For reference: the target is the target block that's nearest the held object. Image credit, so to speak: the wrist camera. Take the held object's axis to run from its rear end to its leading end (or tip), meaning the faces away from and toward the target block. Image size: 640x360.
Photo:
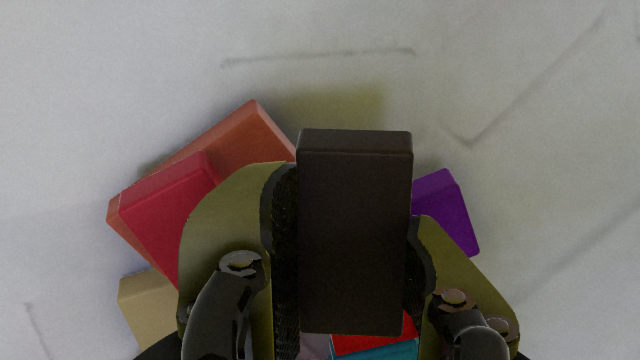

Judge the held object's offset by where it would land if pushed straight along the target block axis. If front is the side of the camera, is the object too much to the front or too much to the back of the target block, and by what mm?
Too much to the front, 24.6 mm.

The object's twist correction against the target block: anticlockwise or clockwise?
The twist correction is anticlockwise.

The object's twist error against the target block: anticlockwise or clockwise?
The twist error is clockwise.

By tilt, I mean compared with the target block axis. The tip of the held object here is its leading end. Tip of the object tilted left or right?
Right

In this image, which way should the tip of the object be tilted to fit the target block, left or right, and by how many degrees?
Left, 12 degrees

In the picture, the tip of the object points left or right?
right
